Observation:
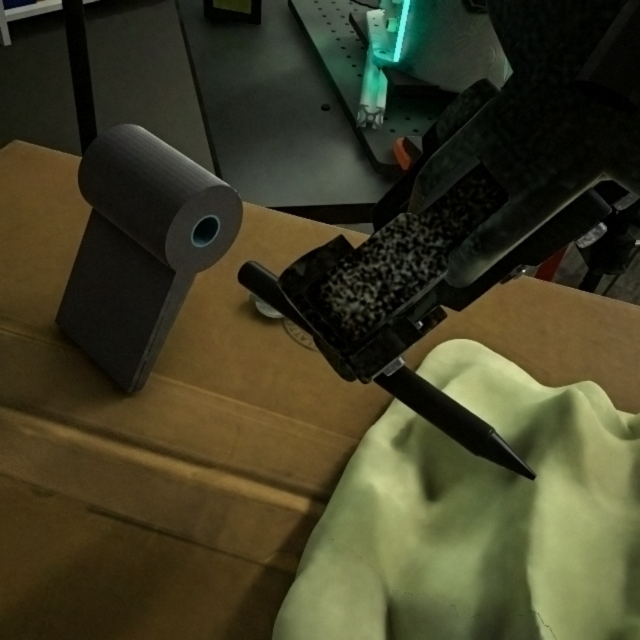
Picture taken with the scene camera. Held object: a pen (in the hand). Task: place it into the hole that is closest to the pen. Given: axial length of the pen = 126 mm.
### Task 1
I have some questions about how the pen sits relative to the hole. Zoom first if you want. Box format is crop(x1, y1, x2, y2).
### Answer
crop(180, 180, 340, 340)
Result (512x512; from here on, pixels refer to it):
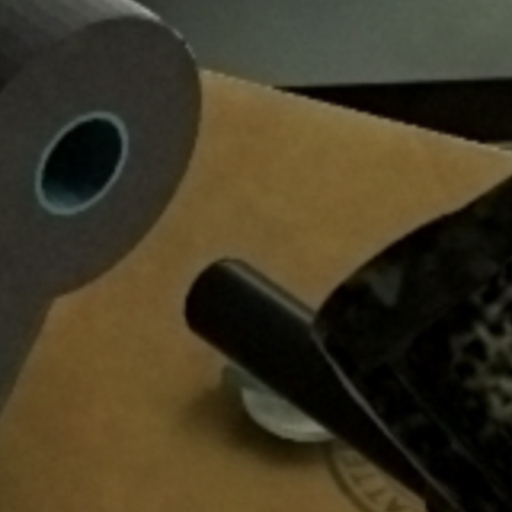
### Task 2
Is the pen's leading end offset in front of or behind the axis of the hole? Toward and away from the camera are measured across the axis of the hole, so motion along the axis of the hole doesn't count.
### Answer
Behind
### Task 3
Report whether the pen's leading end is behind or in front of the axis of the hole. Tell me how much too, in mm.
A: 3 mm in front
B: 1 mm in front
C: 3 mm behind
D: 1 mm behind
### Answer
C
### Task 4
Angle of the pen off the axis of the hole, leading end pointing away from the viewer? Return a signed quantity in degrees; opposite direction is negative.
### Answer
1
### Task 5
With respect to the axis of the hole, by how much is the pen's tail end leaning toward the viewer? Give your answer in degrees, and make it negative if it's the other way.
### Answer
1
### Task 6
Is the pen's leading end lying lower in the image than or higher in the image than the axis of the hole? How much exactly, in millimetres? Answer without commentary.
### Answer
3 mm lower
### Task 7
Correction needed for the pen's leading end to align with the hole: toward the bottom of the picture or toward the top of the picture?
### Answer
Up
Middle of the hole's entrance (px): (82, 163)
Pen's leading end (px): (209, 290)
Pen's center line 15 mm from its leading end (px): (298, 353)
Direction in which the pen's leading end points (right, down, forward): [-0.73, -0.52, 0.44]
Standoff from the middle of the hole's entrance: 24 mm
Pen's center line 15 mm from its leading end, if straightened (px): (297, 355)
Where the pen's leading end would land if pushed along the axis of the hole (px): (78, 194)
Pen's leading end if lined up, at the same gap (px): (214, 259)
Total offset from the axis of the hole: 4 mm
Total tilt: 1°
